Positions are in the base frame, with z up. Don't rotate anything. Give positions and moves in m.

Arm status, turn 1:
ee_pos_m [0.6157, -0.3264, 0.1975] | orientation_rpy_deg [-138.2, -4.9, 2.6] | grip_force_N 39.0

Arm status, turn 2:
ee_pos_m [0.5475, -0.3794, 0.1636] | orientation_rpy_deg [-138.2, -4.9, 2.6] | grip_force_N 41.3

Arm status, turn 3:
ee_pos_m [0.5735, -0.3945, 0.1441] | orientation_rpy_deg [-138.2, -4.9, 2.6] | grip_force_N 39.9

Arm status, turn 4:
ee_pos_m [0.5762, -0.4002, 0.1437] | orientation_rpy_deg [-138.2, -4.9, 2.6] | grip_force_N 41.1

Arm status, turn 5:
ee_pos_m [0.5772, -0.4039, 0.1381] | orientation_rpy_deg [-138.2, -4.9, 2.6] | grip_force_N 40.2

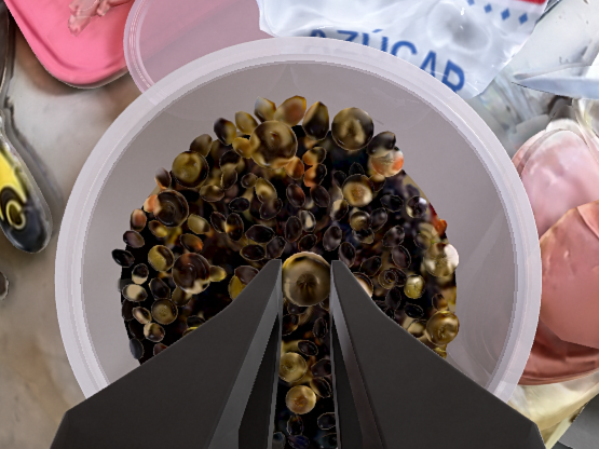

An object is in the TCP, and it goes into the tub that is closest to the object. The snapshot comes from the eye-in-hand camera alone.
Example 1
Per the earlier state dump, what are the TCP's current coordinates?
[0.5772, -0.4039, 0.1381]

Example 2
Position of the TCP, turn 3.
[0.5735, -0.3945, 0.1441]

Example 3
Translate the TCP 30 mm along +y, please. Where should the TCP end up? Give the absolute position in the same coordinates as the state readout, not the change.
[0.5772, -0.3739, 0.1381]
